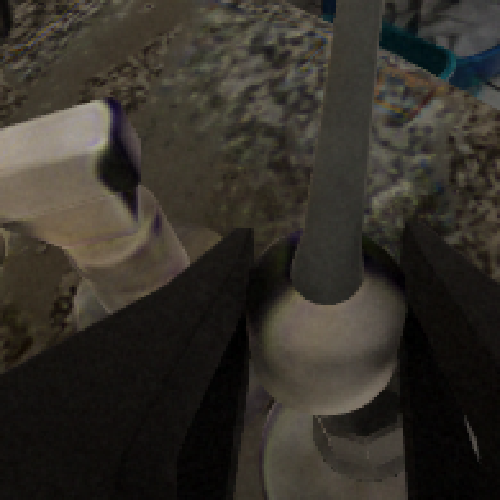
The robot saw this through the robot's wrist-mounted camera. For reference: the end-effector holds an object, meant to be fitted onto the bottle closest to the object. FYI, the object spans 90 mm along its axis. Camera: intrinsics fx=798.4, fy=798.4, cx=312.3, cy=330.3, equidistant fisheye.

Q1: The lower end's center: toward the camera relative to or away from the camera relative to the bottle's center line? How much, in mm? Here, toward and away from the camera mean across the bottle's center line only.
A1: Away, 3 mm
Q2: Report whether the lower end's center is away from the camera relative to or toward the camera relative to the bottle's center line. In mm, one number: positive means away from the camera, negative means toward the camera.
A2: 3
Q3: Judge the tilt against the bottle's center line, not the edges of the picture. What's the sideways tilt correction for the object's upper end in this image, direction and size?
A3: Left, 10°
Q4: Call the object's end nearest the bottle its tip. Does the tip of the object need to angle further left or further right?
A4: Further right
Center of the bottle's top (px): [362, 394]
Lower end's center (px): [323, 348]
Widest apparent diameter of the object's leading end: 146 px
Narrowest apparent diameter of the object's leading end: 129 px
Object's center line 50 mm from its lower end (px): [333, 149]
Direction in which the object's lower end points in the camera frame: [-0.01, 0.49, 0.87]
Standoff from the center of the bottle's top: 17 mm
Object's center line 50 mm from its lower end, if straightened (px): [260, 160]
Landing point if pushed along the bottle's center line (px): [336, 388]
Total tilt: 10°
